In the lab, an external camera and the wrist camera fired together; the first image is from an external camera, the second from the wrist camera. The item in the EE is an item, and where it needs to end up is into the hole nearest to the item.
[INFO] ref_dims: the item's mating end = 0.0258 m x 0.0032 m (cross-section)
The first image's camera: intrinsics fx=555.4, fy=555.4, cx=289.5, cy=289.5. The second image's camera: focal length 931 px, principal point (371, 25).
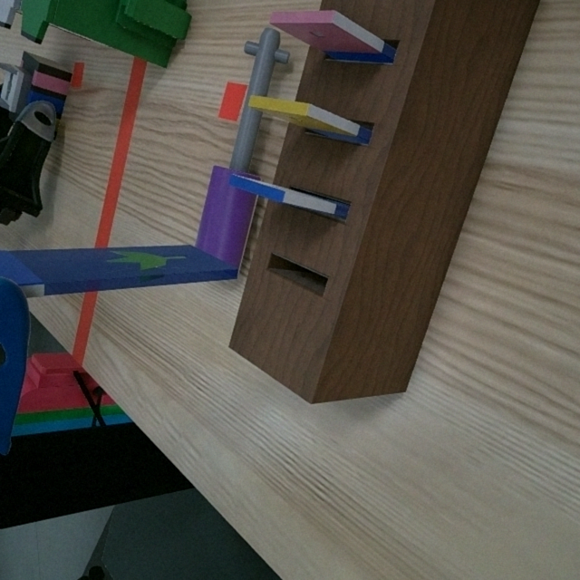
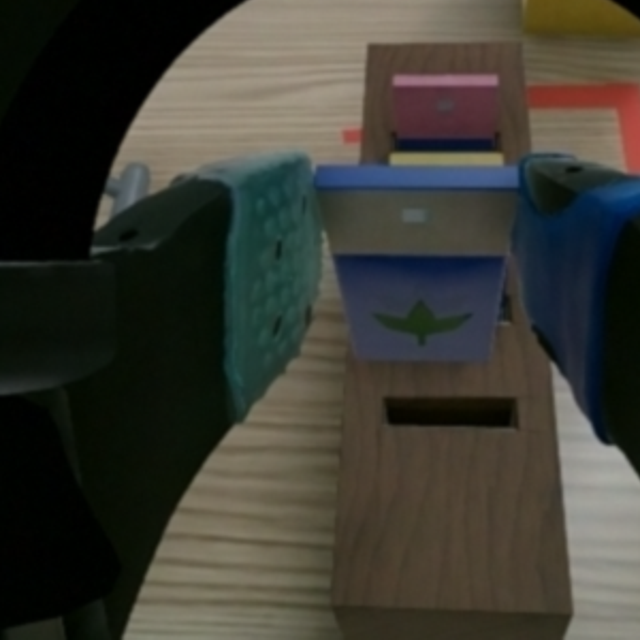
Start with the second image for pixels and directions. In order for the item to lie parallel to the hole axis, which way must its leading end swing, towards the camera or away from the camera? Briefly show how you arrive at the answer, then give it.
Leading end at (422, 352)
50 mm back along its center line: (419, 253)
If it were straight, that would be at (415, 210)
The difference has a component of 41.7 px towards the camera
At about 5.78 px/mm, that's 41.7 / 5.78 = 7.2 mm
Its rear end leans asin(7.2 / 50) = 8° that way, so its leading end points away from the camera
=> towards
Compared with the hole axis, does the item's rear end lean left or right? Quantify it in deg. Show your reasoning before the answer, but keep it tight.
Leading end at (422, 352)
50 mm back along its center line: (419, 253)
If it were straight, that would be at (415, 210)
The difference has a component of 3.1 px right
At about 6.61 px/mm, that's 3.1 / 6.61 = 0.5 mm
Its rear end leans asin(0.5 / 50) = 1° that way, so its leading end points left
=> right, 1°
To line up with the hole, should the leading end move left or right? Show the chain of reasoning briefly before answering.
Leading end at (422, 352), hole at (448, 412)
Gap along the axis ≈ 30.3 mm
Pushed straight in, it lands at (425, 414)
Its miss has a component of 23.0 px left
Scale that way ≈ 4.64 px/mm
Offset = 23.0 / 4.64 = 5.0 mm
=> right
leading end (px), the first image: (212, 261)
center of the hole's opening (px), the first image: (294, 272)
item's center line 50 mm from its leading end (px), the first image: (41, 271)
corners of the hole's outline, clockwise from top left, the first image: (270, 251), (327, 276), (321, 296), (265, 268)
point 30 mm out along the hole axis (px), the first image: (223, 264)
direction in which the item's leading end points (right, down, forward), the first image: [0.73, -0.08, 0.68]
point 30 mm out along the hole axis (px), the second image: (448, 351)
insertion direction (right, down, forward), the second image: [0.06, 0.69, 0.72]
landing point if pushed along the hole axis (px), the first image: (284, 269)
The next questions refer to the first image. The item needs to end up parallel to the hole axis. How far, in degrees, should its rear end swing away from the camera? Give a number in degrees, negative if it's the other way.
-1
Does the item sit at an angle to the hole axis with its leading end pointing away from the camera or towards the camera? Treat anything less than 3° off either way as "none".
none
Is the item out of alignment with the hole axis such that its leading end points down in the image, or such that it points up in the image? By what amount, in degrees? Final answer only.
up, 8°
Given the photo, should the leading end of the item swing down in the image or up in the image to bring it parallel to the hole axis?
down
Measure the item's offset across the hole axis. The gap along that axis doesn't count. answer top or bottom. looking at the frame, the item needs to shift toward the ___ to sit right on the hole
bottom
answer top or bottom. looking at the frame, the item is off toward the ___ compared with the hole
top
